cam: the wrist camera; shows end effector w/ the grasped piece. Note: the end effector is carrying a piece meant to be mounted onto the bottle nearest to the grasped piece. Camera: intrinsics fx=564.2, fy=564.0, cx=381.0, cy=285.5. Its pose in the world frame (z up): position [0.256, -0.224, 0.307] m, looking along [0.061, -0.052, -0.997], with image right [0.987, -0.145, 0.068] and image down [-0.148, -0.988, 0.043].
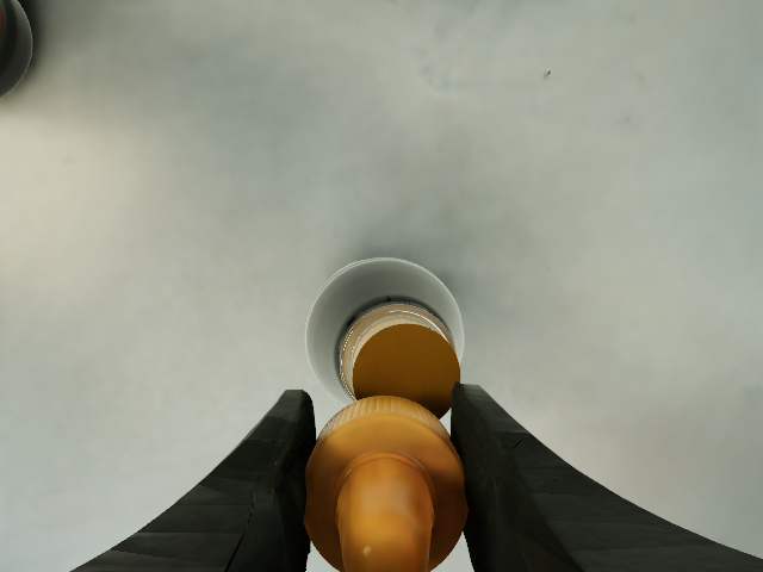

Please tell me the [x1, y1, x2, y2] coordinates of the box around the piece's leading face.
[310, 395, 458, 545]
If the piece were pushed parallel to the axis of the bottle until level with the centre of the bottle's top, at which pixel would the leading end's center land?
[380, 448]
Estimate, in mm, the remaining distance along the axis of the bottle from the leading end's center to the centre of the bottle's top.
Hard to tell from nearly end-on: probably 7 to 21 mm. A side view would settle it.
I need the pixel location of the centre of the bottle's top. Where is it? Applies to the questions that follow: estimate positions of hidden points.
[406, 377]
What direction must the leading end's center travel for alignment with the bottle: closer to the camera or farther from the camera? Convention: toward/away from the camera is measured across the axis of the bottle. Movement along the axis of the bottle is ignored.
closer
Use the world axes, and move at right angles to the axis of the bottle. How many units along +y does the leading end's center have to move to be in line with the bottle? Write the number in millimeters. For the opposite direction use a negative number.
15.5
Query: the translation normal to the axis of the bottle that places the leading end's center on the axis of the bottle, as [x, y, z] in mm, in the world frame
[8.5, 15.5, 0.0]
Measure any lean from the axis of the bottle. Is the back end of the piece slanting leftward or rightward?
It slants leftward.
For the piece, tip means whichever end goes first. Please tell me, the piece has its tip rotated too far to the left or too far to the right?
Too far to the right.
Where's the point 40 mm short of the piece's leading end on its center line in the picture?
[385, 549]
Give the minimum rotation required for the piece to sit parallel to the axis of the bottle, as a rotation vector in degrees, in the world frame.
[6, 3, 0]
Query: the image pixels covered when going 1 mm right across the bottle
4.3
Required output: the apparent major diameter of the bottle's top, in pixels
110 px
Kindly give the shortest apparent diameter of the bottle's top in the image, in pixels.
106 px
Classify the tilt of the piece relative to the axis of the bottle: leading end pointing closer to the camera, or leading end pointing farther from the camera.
farther
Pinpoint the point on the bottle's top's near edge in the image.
[389, 325]
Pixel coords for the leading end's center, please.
[384, 469]
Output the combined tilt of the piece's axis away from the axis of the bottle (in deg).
7°
